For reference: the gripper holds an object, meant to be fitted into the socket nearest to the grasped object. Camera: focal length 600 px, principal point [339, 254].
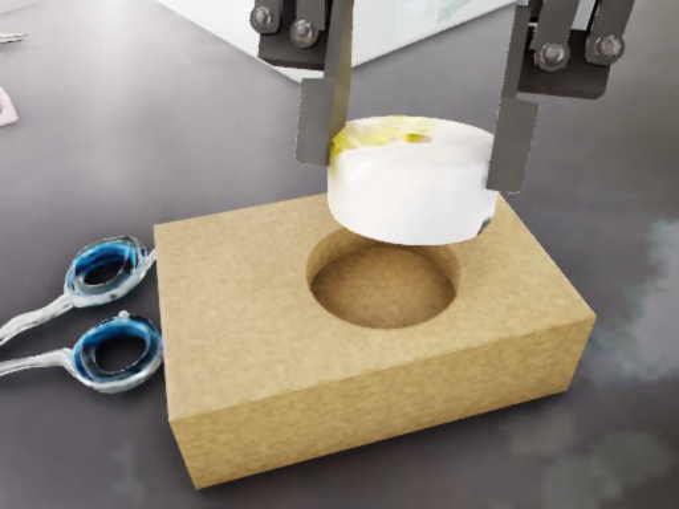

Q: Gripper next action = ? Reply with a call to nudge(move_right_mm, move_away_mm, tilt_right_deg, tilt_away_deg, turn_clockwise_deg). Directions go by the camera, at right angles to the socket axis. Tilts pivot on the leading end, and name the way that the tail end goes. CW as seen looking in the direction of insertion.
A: nudge(-6.0, -2.3, -1, -15, 0)
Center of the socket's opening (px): [382, 269]
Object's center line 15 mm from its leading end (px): [414, 150]
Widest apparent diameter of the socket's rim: 155 px
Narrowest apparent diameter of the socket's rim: 108 px
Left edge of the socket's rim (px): [305, 265]
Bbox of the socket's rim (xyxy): [306, 220, 461, 329]
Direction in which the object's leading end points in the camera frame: [-0.03, 0.88, 0.47]
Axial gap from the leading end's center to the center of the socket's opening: 19.5 mm
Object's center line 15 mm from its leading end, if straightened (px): [412, 158]
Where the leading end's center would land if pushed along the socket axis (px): [404, 264]
